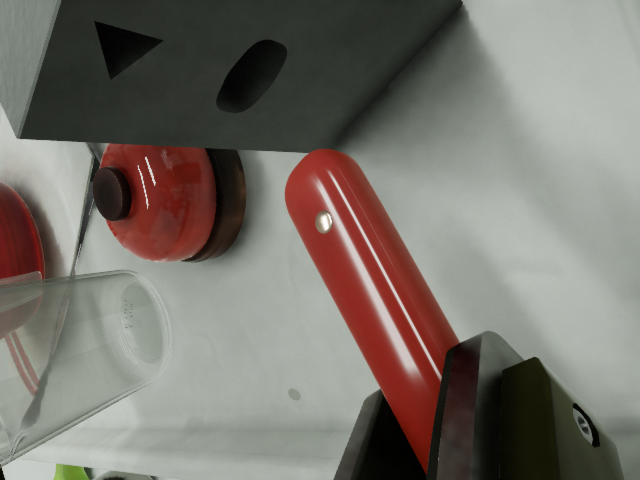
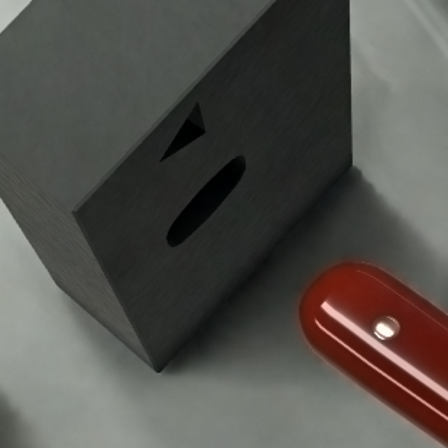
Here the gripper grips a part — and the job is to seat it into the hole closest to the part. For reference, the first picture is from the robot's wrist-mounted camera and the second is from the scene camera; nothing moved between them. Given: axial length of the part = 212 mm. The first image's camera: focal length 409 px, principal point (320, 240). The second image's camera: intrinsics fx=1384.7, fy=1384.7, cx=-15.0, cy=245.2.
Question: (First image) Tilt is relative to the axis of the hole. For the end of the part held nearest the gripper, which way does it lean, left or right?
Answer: left
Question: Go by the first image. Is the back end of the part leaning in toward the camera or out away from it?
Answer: toward
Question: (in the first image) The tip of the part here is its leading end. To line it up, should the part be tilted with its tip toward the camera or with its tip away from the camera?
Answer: Tilt it 8° with its tip toward the camera.
